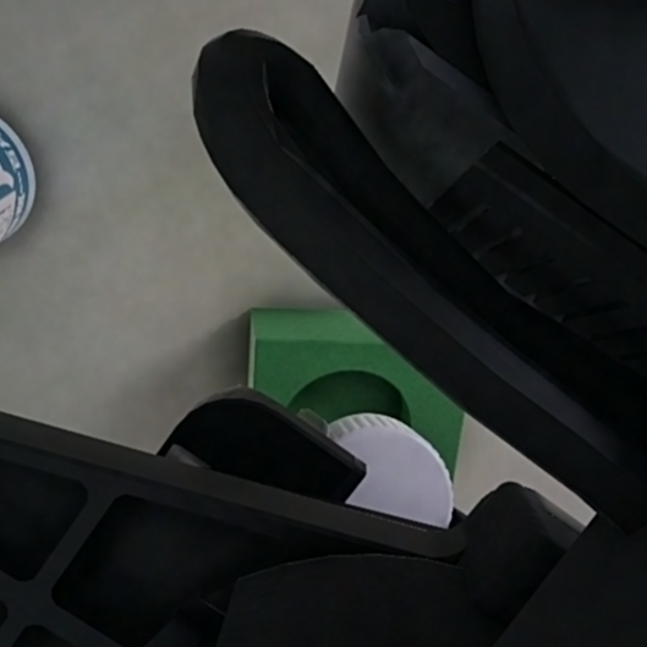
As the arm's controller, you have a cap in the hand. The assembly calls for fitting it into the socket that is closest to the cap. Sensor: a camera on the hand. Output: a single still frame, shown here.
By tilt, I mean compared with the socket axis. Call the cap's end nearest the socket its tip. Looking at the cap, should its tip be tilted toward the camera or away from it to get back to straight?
toward
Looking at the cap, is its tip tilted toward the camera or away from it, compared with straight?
away
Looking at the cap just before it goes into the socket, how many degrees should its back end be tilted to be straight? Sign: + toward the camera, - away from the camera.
-20°
